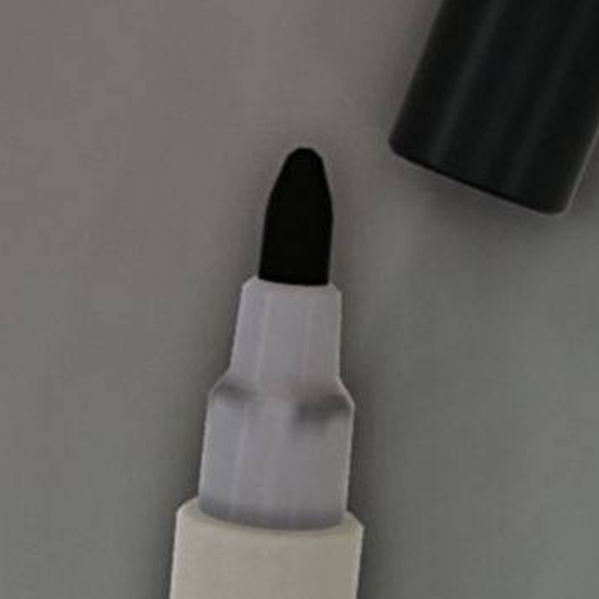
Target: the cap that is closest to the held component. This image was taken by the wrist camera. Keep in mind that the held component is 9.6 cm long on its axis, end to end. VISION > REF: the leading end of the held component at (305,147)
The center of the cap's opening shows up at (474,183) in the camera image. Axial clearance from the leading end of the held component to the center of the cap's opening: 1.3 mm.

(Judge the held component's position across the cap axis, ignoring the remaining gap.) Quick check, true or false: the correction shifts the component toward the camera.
False

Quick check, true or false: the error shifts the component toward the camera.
True

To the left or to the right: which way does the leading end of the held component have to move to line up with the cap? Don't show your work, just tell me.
right

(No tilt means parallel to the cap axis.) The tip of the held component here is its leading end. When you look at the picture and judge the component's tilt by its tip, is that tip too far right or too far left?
The tip is too far left.

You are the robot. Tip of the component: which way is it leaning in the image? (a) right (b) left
b

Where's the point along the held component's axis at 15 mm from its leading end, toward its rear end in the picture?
(279,425)

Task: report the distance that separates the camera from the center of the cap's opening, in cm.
12.0 cm

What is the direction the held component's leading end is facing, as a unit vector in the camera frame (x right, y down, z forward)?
[0.09, -0.92, -0.38]

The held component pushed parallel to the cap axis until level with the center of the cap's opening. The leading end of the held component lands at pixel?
(314,123)
